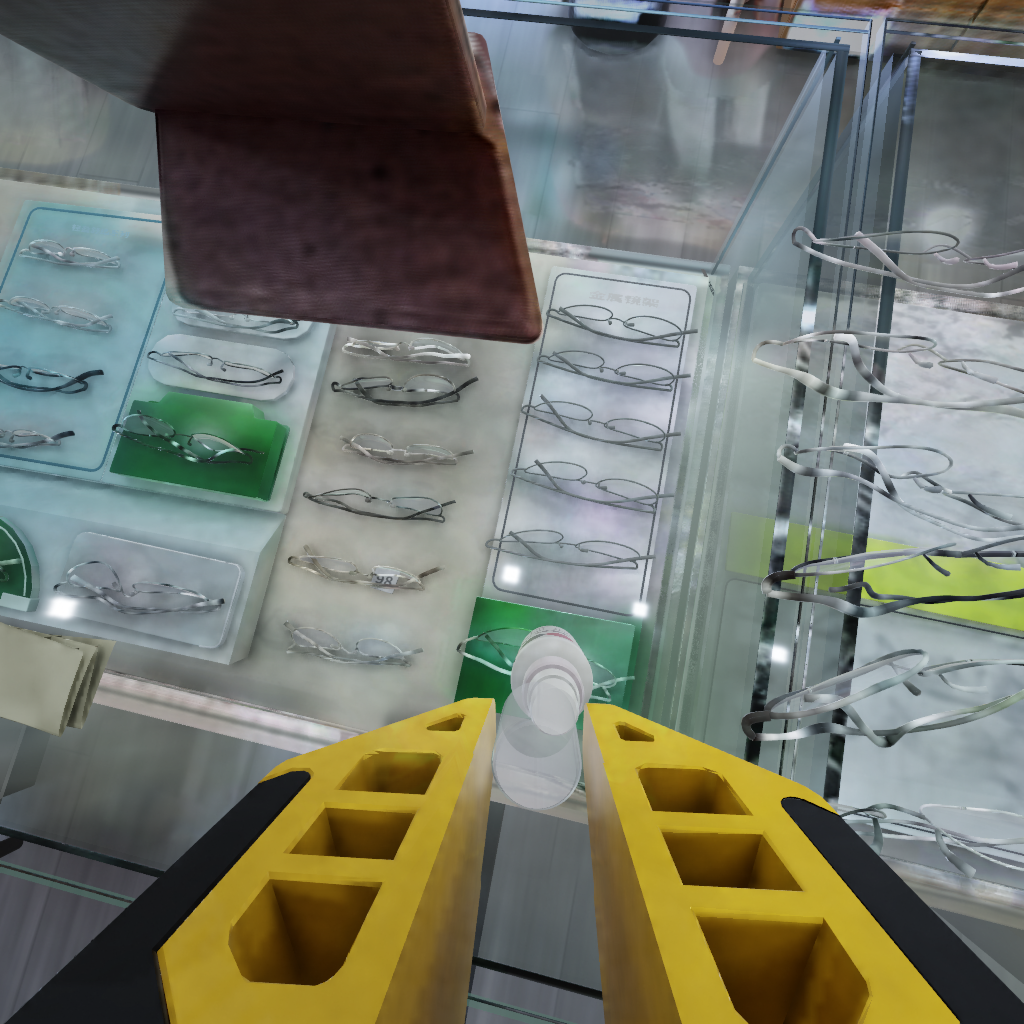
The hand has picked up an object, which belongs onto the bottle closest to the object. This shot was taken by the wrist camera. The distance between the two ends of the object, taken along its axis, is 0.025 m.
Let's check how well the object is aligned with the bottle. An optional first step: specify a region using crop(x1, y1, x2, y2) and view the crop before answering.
crop(450, 650, 610, 810)
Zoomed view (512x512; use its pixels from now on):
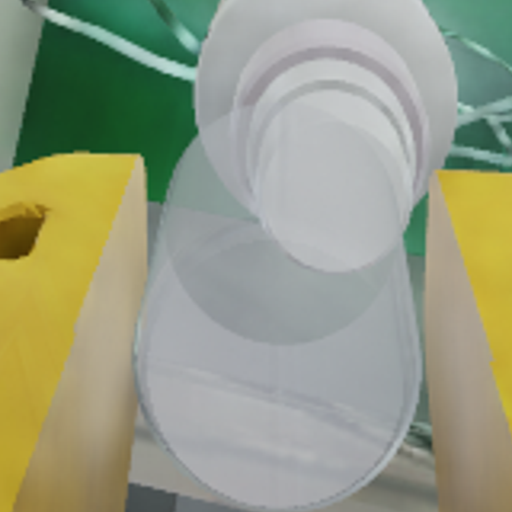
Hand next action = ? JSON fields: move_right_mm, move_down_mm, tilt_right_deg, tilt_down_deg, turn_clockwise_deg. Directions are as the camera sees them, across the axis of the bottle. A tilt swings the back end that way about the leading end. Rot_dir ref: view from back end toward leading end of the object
{"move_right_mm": 4.0, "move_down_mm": 2.3, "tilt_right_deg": 0, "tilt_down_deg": -4, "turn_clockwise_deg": 0}
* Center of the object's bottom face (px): [281, 222]
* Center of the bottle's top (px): [334, 196]
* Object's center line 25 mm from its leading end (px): [275, 372]
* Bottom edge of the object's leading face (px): [282, 345]
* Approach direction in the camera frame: [0.06, 0.16, 0.99]
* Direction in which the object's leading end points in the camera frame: [0.06, 0.09, 0.99]
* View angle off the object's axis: 17 degrees
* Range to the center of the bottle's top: 13.8 cm
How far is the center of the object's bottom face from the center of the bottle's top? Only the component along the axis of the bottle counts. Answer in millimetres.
Hard to tell when looking along the axis: probably 6 to 20 mm. A look from the side would help.
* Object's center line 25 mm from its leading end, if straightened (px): [275, 339]
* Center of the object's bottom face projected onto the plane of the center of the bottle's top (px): [283, 165]
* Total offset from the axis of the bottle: 4.6 mm
